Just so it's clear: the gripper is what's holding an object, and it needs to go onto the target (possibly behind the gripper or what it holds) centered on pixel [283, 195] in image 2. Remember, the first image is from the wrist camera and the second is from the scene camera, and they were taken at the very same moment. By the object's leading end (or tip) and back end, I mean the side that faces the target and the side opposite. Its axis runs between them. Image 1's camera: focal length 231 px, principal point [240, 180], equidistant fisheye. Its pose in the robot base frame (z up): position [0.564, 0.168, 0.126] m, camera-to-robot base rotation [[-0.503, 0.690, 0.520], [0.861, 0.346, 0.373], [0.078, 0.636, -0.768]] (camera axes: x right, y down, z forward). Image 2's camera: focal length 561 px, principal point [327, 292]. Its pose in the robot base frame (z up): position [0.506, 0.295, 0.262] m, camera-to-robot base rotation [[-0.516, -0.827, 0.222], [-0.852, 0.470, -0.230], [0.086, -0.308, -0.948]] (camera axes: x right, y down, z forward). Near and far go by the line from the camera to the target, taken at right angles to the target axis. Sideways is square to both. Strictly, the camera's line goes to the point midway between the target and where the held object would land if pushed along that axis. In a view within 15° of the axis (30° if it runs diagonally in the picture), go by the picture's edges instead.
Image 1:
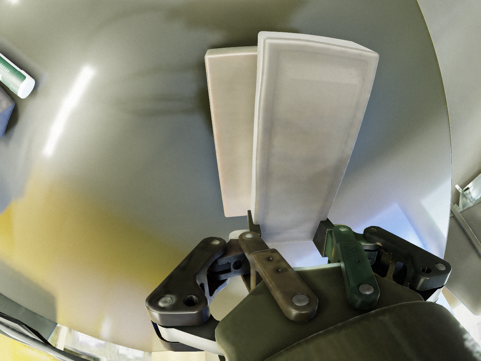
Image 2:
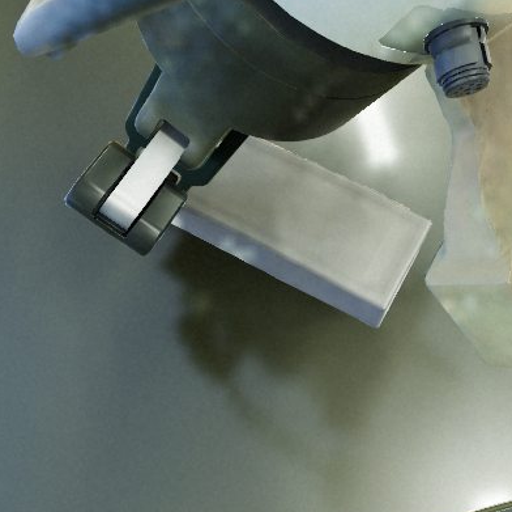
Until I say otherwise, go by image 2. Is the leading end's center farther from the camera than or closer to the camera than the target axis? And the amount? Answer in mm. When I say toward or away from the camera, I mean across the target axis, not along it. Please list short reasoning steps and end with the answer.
Image 2: leading end at [278, 226], target at [283, 195]
Image 1: leading end at [293, 146], target at [255, 150]
Let g be the gap along the axis, d the offset away from image 2's camera, and s the offset to the right in image 2
s ≈ -2.4 mm
In image 2 it looks -14.5 mm out along the axis: 0.46 g + 0.89 d + 0.01 s = -14.5
In image 1 it looks 22.2 mm across the axis (right is positive): -0.96 d - 0.26 s = 22.2
Solving: g = 12.0 mm, d = -22.5 mm
Final answer: Closer, 22.5 mm
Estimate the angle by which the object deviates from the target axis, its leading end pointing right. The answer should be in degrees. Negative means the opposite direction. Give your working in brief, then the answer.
Leading end at [278, 226]
20 mm back along its center line: [276, 205]
If it were straight, that would be at [278, 207]
The difference has a component of 1.6 px left
At about 2.24 px/mm, that's 1.6 / 2.24 = 0.7 mm
Its back end leans asin(0.7 / 20) = 2° that way, so its leading end points right
Final answer: +2
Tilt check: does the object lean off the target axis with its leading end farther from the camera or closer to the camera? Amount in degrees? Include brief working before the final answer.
If it were straight, the object would be seen about 25° from end-on
It's seen about 28° from end-on
Its back end leans 28 - 25 = 3° farther from the camera, so its leading end points closer to the camera
Final answer: Closer, 3°
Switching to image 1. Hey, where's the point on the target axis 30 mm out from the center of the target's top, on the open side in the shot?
[263, 180]
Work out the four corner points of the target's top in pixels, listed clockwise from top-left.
[203, 54], [300, 50], [287, 212], [224, 218]
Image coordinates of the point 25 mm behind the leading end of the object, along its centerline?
[303, 175]
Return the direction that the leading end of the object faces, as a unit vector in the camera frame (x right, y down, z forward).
[-0.04, -0.68, 0.73]
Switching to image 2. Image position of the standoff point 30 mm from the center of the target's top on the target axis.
[283, 165]
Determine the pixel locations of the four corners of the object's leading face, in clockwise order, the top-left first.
[190, 134], [421, 247], [377, 330], [135, 205]
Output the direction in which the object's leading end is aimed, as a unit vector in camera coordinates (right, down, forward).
[-0.05, 0.37, 0.93]
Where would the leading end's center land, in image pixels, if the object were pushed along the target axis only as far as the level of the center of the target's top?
[278, 236]
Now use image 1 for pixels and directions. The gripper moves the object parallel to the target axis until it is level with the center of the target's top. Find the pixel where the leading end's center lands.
[288, 137]
